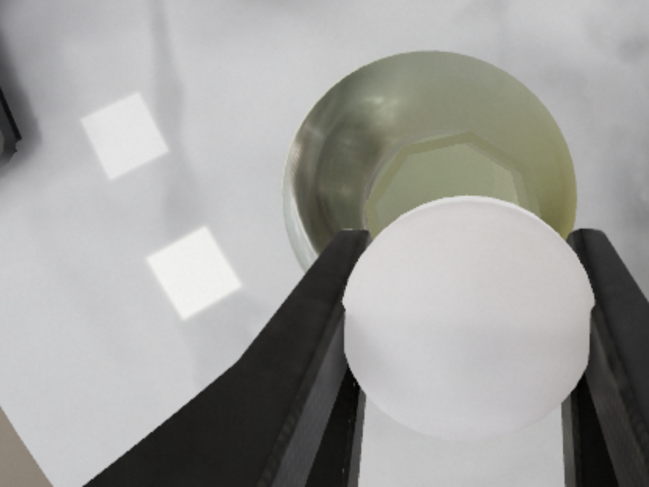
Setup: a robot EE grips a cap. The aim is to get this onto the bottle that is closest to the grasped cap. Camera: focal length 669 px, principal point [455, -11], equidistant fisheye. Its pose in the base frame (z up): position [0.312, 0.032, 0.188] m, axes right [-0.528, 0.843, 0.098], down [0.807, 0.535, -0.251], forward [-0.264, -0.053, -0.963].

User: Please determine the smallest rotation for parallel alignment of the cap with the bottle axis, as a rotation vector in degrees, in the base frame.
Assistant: [-5, -4, 0]

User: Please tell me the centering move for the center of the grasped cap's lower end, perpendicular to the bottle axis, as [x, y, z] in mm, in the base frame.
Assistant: [-9.2, -7.3, 0.0]

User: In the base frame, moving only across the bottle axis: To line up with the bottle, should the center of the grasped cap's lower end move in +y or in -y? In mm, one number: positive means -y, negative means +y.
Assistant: 7

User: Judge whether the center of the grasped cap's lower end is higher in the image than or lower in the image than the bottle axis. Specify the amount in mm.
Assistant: Lower, 12 mm

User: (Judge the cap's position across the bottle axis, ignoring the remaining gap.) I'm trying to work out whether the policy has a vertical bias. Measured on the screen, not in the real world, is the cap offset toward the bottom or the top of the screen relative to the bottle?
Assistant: Bottom

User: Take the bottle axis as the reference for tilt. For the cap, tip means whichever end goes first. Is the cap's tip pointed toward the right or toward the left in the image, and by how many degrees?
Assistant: Toward the right, 6°

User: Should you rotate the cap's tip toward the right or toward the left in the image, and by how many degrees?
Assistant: Toward the left, 6°

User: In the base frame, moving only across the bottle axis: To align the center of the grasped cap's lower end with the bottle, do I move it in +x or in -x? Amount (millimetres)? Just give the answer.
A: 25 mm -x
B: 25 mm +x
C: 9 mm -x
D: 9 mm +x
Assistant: C

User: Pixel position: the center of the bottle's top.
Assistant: [455, 221]

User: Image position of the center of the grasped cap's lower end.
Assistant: [468, 307]

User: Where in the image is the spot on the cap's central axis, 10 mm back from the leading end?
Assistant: [468, 326]

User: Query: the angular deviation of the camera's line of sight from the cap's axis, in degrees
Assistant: 14°

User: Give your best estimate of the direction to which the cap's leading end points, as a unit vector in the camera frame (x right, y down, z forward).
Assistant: [0.01, 0.24, 0.97]

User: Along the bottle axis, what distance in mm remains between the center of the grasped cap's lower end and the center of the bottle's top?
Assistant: Unclear from nearly end-on: about 3 to 14 mm. A look from the side would help.

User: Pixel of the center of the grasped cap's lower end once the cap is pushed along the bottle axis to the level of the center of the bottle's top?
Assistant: [464, 300]

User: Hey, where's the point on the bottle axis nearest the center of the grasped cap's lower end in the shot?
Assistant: [459, 224]

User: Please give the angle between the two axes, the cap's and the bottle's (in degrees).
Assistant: 6°
